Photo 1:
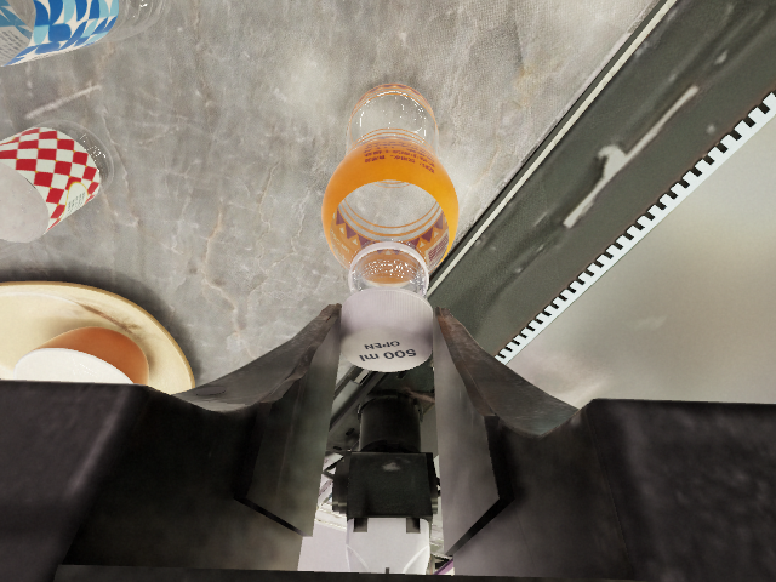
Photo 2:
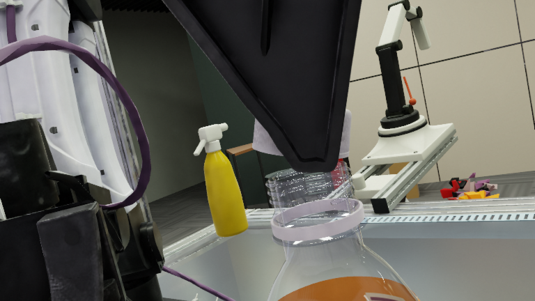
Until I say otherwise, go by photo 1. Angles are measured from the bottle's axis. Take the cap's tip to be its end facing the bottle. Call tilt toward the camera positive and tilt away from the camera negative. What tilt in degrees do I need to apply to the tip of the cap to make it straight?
-17°
